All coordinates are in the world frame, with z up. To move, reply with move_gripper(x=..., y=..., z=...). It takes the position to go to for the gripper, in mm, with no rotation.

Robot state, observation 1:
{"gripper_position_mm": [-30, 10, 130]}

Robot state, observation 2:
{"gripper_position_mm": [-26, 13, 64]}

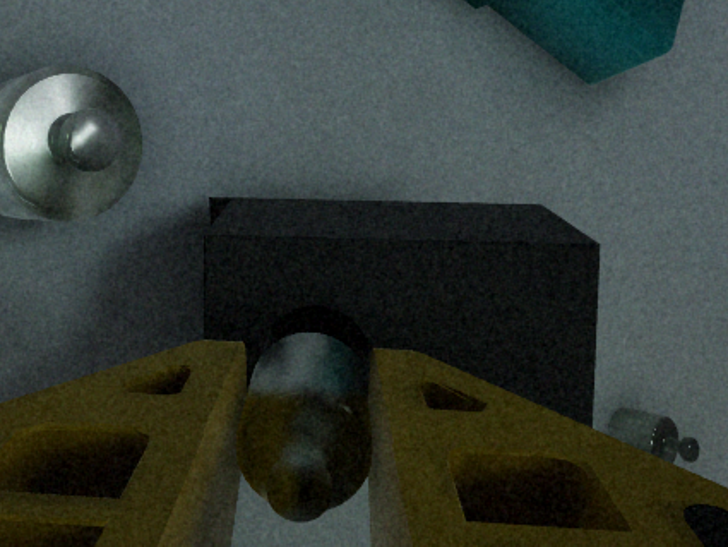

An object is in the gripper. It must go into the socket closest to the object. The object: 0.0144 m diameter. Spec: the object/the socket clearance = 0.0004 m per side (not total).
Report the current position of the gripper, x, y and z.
[-26, 13, 64]

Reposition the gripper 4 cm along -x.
move_gripper(x=-66, y=13, z=64)
